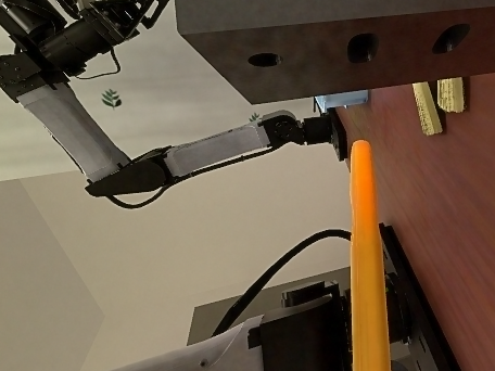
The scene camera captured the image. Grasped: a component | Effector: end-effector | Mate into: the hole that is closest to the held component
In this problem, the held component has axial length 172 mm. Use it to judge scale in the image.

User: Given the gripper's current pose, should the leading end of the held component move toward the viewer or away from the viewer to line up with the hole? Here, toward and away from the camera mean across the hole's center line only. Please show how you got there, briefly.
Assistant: Leading end at [360, 140], hole at [362, 49]
Gap along the axis ≈ 22.8 mm
Pushed straight in, it lands at [344, 44]
Its miss has a component of 8.0 px toward the viewer
Scale that way ≈ 1.77 px/mm
Offset = 8.0 / 1.77 = 4.5 mm
Answer: away
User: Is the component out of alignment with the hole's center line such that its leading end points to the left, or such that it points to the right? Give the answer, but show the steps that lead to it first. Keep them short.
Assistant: Leading end at [360, 140]
30 mm back along its center line: [367, 286]
If it were straight, that would be at [385, 281]
The difference has a component of 18.0 px to the left
At about 4.91 px/mm, that's 18.0 / 4.91 = 3.7 mm
Its rear end leans asin(3.7 / 30) = 7° that way, so its leading end points to the right
Answer: right
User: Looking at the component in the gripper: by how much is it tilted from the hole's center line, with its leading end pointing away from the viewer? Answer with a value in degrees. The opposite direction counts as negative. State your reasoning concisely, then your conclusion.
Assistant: Leading end at [360, 140]
30 mm back along its center line: [367, 286]
If it were straight, that would be at [385, 281]
The difference has a component of 2.2 px toward the viewer
At about 1.58 px/mm, that's 2.2 / 1.58 = 1.4 mm
Its rear end leans asin(1.4 / 30) = 3° that way, so its leading end points away from the viewer
Answer: 3
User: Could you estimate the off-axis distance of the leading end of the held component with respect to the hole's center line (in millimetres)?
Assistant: 6.2
